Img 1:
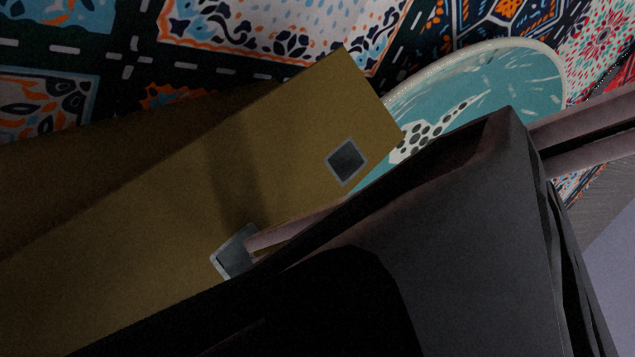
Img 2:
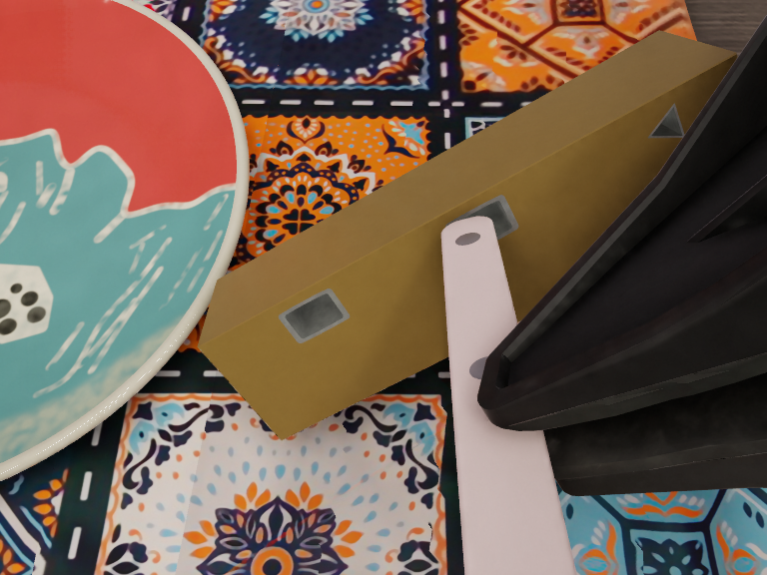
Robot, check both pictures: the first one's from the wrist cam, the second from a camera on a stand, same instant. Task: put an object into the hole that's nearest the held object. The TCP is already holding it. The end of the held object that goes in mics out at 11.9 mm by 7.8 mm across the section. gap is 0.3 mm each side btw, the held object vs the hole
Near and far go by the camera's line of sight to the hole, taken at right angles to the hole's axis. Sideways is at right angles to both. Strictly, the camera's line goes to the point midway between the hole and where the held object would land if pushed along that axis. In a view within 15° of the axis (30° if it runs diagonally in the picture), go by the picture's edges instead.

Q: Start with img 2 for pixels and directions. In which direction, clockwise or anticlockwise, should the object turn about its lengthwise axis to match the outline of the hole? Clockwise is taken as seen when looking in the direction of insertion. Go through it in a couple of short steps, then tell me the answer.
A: Across its leading end, its midline runs from [450, 237] to [487, 227]
Matched to the hole, that would run from [451, 240] to [486, 224]
So it's rolled about 12° clockwise
Final answer: anticlockwise

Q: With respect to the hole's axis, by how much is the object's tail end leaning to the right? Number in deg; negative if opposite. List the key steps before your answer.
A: Leading end at [468, 232]
50 mm back along its center line: [488, 361]
If it were straight, that would be at [531, 358]
The difference has a component of 39.2 px to the left
At about 6.16 px/mm, that's 39.2 / 6.16 = 6.4 mm
Its tail end leans asin(6.4 / 50) = 7° that way, so its leading end points to the right
Final answer: -7

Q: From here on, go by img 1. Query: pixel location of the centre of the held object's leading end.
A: [258, 249]

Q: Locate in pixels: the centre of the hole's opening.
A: [242, 254]

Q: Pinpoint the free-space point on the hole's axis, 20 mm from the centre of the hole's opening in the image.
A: [286, 238]

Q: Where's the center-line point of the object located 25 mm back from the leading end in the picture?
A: [329, 224]

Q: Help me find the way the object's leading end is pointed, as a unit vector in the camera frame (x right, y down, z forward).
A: [-0.68, 0.31, 0.67]

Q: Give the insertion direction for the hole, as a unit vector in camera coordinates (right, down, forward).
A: [-0.58, 0.29, 0.76]

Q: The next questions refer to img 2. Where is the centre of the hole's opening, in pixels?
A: [482, 226]

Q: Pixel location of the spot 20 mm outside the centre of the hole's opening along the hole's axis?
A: [503, 265]

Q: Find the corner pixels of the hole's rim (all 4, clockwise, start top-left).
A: [450, 225], [498, 199], [513, 227], [466, 252]

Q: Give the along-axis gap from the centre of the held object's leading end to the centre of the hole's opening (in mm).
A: 1.8

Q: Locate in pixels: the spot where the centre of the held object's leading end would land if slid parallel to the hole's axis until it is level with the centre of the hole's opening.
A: [467, 229]

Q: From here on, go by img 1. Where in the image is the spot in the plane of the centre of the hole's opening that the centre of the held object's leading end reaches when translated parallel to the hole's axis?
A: [255, 250]
